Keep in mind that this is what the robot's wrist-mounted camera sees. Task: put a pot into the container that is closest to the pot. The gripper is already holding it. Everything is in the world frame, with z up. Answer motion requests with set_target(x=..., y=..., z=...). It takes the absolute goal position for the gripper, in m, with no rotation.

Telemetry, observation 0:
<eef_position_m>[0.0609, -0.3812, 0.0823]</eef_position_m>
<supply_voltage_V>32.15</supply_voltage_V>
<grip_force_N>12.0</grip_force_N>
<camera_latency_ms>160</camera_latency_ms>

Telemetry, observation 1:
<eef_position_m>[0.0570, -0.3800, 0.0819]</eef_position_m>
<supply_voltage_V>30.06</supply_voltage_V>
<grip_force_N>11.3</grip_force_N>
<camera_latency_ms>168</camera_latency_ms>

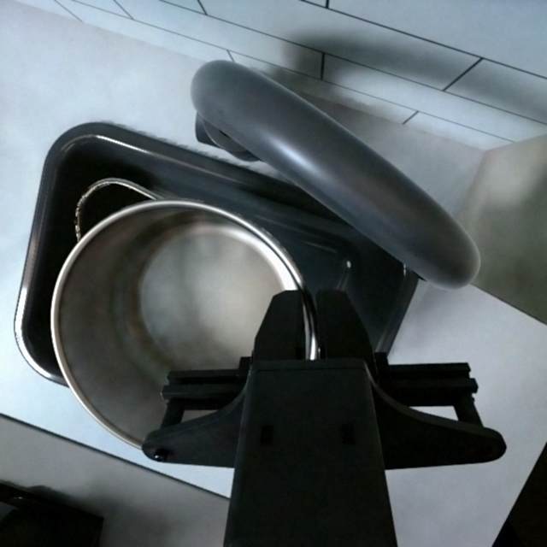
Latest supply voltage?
30.06 V
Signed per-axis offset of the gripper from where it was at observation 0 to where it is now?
[-0.0039, 0.0012, -0.0004]
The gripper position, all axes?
[0.0570, -0.3800, 0.0819]
